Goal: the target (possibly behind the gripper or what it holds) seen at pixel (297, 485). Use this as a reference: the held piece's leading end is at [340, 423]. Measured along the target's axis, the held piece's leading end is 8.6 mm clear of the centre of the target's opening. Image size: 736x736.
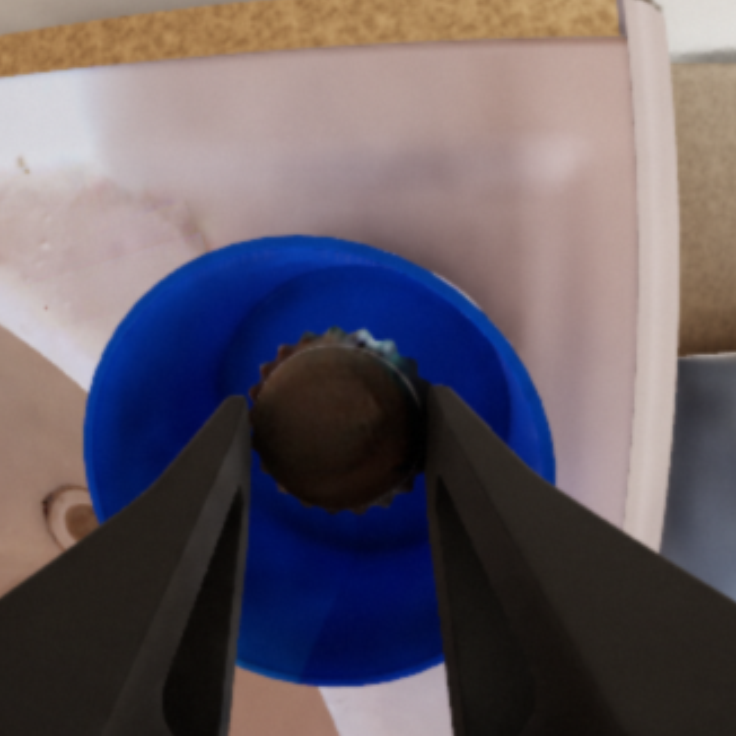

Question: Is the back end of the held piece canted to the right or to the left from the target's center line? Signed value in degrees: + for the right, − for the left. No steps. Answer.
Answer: 2

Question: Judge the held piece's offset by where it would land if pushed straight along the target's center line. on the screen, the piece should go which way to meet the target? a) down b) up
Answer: a

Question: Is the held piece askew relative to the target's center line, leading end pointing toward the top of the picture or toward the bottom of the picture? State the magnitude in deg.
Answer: Down, 1 degree

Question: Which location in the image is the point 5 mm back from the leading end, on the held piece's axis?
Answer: [335, 430]

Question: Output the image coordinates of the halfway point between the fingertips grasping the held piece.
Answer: [336, 420]

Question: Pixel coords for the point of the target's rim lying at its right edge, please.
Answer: [542, 496]

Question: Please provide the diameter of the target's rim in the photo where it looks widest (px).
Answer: 462 px

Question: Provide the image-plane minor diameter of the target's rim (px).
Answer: 416 px
